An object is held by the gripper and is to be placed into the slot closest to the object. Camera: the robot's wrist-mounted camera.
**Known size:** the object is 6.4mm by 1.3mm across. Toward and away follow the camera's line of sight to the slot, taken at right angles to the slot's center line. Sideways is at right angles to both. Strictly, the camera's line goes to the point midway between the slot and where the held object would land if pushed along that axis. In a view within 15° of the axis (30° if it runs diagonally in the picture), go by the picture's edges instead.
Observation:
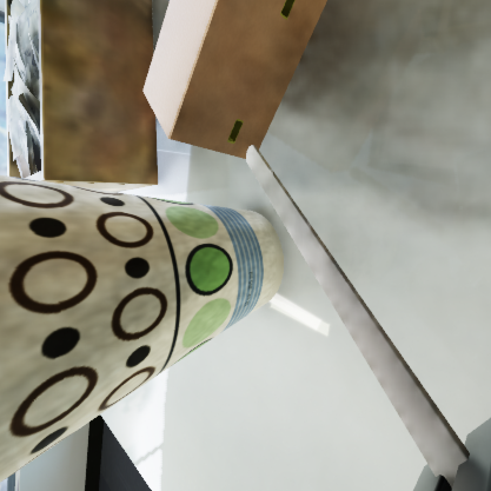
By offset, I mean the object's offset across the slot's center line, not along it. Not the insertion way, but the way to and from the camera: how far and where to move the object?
4.8 mm closer to the camera

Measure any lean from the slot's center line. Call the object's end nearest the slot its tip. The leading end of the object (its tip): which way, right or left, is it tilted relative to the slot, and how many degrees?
Right, 5°

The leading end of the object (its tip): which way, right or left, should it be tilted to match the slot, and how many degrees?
Left, 5°
